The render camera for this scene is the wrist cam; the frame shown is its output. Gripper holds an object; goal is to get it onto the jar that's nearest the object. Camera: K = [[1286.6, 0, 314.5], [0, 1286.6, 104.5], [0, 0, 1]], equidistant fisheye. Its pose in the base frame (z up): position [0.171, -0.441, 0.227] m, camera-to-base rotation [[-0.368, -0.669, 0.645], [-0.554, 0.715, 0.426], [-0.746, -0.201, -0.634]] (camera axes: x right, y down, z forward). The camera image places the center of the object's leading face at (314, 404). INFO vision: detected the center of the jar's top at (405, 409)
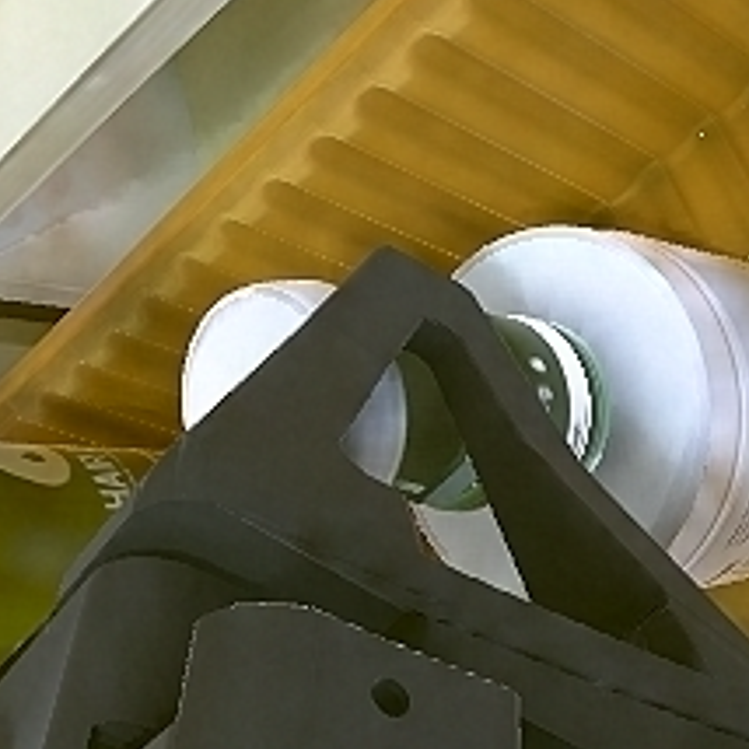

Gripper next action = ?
Swing the object's back end 8° toward the top of the picture and 3° away from the viewer, pivoting on its leading end. Move the object 1.6 mm away from the viewer. Then guide it straight on.
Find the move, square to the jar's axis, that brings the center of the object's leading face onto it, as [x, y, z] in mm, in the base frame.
[1.1, 1.3, 0.0]
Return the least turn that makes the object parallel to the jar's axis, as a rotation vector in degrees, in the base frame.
[3, 8, 0]
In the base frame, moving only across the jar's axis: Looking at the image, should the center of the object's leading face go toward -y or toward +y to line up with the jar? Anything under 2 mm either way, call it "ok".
ok
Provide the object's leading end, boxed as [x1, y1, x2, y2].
[233, 279, 408, 527]
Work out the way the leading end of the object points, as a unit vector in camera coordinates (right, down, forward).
[0.72, 0.07, 0.69]
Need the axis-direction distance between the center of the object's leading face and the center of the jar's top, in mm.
18.1
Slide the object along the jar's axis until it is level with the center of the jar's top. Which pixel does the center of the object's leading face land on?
(413, 410)
